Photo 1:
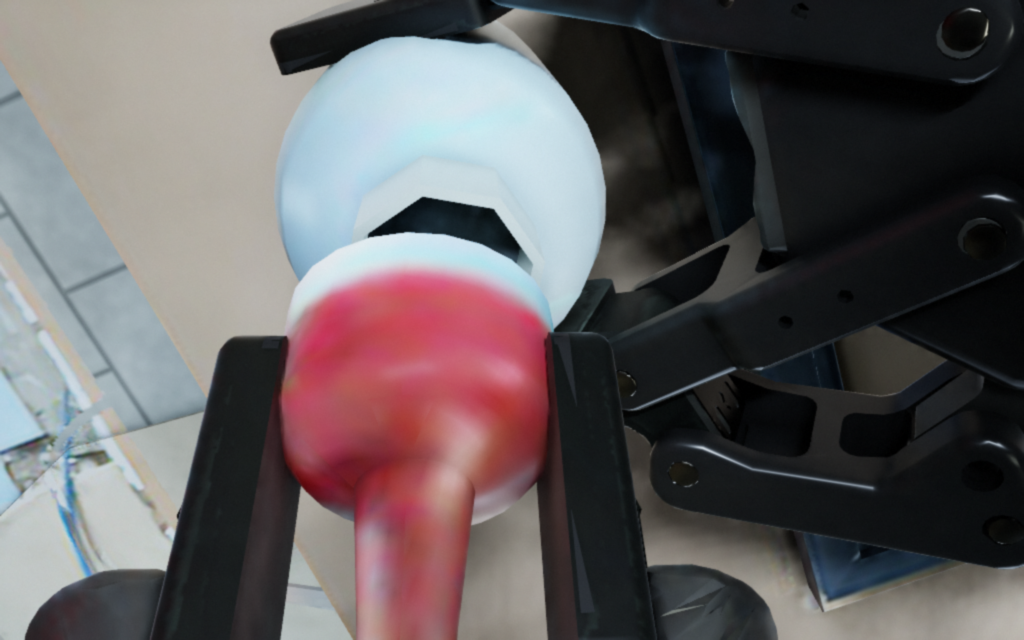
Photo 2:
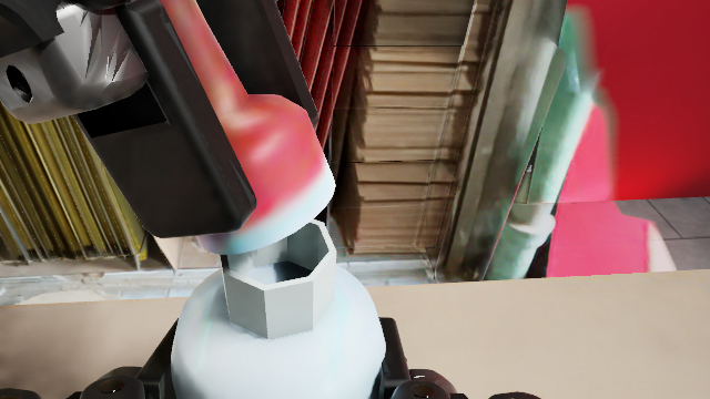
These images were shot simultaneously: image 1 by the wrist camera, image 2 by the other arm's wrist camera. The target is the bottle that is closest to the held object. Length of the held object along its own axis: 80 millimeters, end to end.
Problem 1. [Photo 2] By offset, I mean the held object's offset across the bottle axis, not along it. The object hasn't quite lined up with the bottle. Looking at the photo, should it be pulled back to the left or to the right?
It should be pulled back to the right.
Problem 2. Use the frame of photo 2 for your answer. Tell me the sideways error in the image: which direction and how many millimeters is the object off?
Left, 1.3 mm
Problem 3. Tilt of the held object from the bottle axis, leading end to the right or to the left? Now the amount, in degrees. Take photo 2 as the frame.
19 deg right
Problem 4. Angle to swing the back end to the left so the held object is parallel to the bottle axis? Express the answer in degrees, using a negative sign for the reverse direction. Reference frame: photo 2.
-19
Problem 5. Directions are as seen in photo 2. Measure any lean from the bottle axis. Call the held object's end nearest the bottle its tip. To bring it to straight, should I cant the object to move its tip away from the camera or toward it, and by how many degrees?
Tip away from the camera, 12°
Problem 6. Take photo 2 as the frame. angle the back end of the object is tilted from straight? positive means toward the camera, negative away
-12°
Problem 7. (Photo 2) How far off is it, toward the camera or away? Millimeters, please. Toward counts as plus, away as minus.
-3.5 mm
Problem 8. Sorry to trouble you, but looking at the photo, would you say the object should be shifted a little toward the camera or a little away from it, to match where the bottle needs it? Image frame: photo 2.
toward
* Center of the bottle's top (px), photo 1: (443, 284)
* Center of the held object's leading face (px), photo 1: (422, 329)
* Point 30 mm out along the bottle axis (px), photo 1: (444, 396)
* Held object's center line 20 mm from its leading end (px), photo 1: (416, 468)
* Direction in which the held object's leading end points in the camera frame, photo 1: [-0.03, -0.71, 0.70]
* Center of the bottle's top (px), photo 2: (276, 245)
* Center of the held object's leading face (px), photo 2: (267, 207)
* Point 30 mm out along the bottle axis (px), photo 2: (269, 122)
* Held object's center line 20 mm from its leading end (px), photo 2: (226, 122)
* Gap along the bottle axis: 7.8 mm
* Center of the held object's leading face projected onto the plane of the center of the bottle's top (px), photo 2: (269, 235)
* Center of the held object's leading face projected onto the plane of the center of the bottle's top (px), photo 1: (423, 304)
